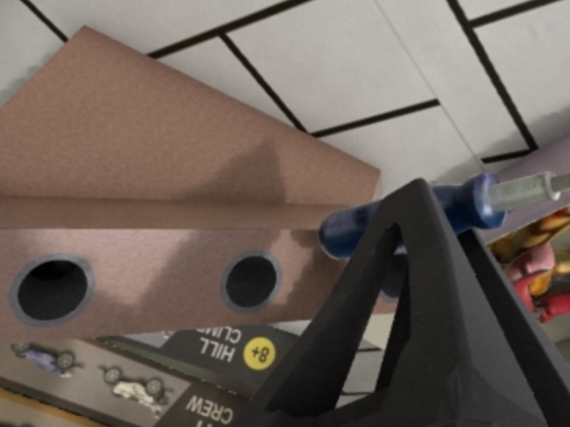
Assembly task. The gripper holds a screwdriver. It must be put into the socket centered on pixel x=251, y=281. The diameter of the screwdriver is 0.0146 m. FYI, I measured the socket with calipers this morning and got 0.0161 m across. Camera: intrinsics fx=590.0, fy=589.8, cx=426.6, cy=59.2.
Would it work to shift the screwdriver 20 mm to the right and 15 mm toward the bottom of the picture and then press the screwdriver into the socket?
Not yet. That move goes the wrong way. Tilt the screwdriver's tail end 17 degrees to the left and 17 degrees toward the bottom of the picture, pivoting on its leading end. Shift the screwdriver 20 mm to the left and 15 mm toward the bottom of the picture. Then push it straight in.
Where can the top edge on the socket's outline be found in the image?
(252, 256)
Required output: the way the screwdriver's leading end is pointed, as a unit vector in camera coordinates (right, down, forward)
[-0.73, 0.33, 0.60]
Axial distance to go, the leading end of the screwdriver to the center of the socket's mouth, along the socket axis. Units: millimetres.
16 mm
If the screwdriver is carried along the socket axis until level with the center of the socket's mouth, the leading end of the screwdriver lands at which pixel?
(311, 227)
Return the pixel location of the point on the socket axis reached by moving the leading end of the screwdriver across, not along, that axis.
(266, 296)
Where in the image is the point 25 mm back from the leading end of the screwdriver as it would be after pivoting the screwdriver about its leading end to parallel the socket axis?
(364, 256)
